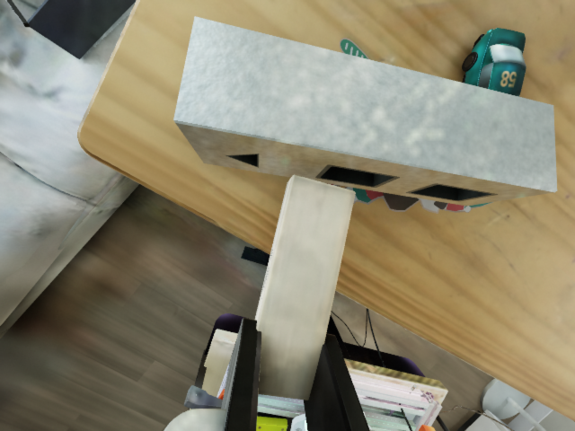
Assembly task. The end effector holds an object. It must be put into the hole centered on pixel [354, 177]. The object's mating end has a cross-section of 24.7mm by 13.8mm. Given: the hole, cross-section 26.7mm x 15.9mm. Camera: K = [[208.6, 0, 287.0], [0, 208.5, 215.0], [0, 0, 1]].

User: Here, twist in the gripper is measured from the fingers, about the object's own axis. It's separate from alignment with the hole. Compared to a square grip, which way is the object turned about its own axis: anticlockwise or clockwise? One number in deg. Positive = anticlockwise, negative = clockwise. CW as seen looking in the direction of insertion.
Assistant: +2
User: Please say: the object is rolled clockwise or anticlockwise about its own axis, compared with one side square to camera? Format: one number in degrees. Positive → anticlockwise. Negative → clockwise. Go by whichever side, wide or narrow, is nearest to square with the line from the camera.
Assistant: -15
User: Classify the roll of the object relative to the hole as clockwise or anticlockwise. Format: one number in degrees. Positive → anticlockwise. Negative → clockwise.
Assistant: -1
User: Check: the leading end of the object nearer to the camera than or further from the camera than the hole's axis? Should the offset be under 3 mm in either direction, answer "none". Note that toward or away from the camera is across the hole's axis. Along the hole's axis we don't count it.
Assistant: Nearer
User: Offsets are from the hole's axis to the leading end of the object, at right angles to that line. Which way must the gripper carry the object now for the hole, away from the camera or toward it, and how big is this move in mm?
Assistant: Away from the camera, 10.1 mm.
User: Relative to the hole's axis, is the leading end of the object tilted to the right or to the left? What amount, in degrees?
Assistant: Right, 7°
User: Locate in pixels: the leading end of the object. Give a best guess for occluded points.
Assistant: (319, 186)
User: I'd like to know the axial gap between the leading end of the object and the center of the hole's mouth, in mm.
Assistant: 7.7 mm
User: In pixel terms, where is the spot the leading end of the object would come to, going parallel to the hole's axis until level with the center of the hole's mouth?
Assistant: (321, 167)
